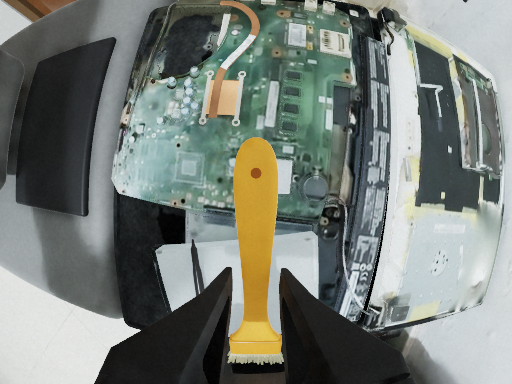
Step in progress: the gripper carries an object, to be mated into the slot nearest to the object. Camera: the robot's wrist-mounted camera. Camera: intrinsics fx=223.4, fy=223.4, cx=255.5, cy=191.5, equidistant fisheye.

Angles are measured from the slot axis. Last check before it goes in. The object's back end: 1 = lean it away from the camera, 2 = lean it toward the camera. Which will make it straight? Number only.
1
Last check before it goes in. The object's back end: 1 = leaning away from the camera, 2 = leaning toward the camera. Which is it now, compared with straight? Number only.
2
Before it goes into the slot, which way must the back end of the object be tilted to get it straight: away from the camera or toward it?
The back end must be tilted 10° away from the camera.
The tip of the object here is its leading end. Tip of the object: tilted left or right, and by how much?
Left by 5°
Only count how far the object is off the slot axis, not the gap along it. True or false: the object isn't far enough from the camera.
False
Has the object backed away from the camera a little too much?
Yes
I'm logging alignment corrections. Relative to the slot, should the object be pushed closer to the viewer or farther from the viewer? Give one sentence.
It should be pushed closer to the viewer.
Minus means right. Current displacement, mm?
2.1 mm
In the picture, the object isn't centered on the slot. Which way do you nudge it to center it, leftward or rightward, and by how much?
Rightward, 2.1 mm
